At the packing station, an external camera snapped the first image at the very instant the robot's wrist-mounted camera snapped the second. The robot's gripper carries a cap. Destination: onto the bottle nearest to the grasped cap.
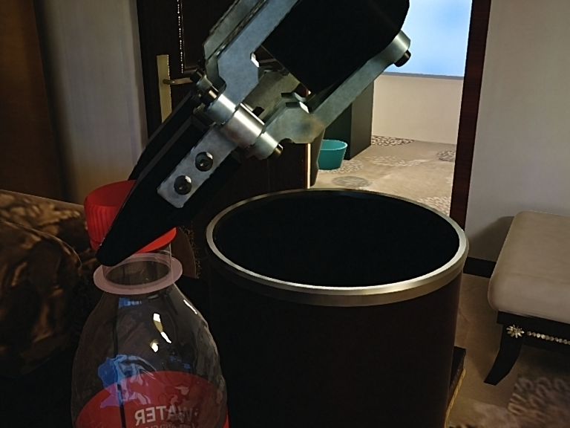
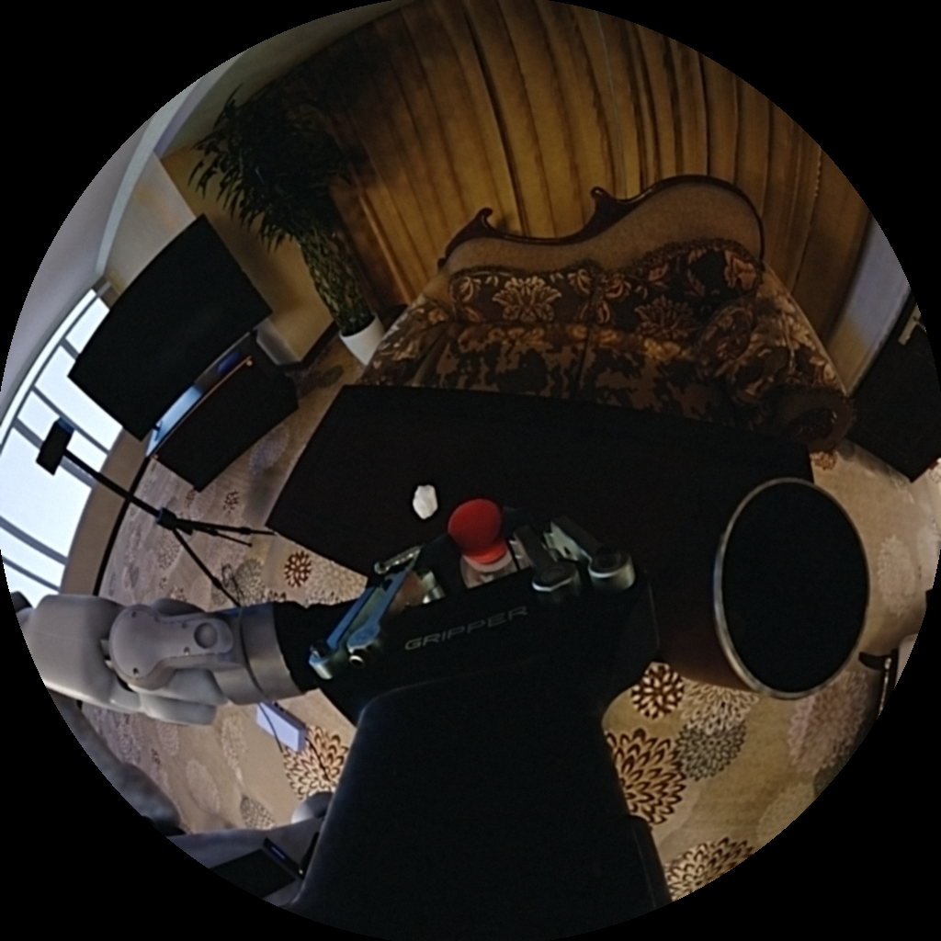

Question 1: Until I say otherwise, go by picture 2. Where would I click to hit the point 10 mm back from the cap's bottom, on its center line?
(479, 529)
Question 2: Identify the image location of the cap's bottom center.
(483, 536)
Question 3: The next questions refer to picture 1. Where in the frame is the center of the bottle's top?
(138, 270)
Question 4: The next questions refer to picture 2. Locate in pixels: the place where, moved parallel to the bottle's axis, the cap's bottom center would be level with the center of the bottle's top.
(488, 543)
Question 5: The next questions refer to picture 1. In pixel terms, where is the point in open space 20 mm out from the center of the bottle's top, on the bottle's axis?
(133, 220)
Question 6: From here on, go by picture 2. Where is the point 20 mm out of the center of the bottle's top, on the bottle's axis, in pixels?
(480, 533)
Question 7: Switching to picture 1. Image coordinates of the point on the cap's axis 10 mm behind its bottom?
(129, 211)
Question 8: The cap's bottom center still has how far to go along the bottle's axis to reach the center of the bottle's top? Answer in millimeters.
13 mm
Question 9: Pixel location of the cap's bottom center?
(134, 237)
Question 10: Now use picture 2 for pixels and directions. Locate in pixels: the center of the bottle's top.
(488, 544)
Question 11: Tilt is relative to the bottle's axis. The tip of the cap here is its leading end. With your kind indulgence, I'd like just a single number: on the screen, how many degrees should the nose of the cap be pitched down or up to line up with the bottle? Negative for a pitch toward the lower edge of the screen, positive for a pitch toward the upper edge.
+3°
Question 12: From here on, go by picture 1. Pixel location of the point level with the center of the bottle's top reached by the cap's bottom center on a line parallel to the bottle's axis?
(137, 269)
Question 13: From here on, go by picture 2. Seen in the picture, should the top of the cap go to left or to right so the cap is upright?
right
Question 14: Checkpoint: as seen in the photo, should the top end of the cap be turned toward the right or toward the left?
right
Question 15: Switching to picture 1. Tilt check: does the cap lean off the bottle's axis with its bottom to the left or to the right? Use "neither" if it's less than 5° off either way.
neither
